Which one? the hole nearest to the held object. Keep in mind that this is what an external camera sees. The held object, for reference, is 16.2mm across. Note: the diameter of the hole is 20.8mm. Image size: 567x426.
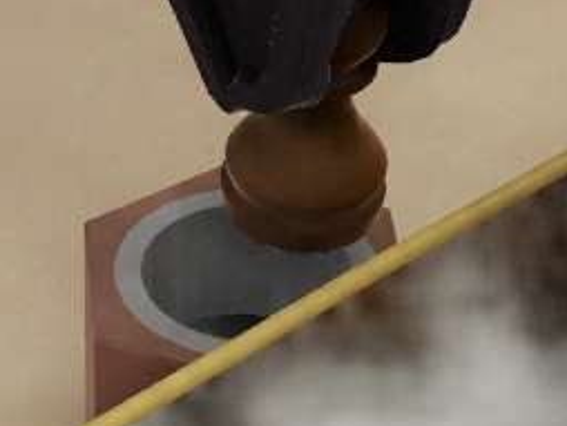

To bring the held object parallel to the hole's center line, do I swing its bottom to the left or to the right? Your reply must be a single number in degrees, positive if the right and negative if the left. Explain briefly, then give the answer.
Bottom at (299,206)
10 mm back along its center line: (309,127)
If it were straight, that would be at (304,125)
The difference has a component of 5.5 px to the right
At about 10.44 px/mm, that's 5.5 / 10.44 = 0.5 mm
Its rear end leans asin(0.5 / 10) = 3° that way, so its bottom points to the left
Answer: 3

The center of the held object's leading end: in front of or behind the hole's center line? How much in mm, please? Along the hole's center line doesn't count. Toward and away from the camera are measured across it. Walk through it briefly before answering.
Bottom at (299,206), hole at (246,270)
Gap along the axis ≈ 3.8 mm
Pushed straight in, it lands at (298,236)
Its miss has a component of 36.4 px away from the viewer
Scale that way ≈ 6.43 px/mm
Offset = 36.4 / 6.43 = 5.7 mm
Answer: 5.7 mm behind

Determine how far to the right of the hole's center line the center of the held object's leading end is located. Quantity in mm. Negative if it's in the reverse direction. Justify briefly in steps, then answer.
Bottom at (299,206), hole at (246,270)
Gap along the axis ≈ 3.8 mm
Pushed straight in, it lands at (298,236)
Its miss has a component of 49.7 px to the right
Scale that way ≈ 10.17 px/mm
Offset = 49.7 / 10.17 = 4.9 mm
Answer: 4.9

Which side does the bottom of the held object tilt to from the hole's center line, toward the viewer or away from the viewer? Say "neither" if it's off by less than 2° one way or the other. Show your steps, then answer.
If it were straight, the held object would be seen about 52° from end-on
It's seen about 49° from end-on
Its rear end leans 52 - 49 = 3° toward the viewer, so its bottom points away from the viewer
Answer: away

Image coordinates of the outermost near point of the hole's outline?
(242,340)

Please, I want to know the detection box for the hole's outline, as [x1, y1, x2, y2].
[140, 204, 353, 340]

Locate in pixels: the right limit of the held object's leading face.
(380,213)

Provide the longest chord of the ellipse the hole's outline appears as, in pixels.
213

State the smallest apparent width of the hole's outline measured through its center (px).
135

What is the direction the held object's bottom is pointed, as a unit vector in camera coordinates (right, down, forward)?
[-0.03, 0.71, 0.71]

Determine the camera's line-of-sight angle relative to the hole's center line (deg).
50
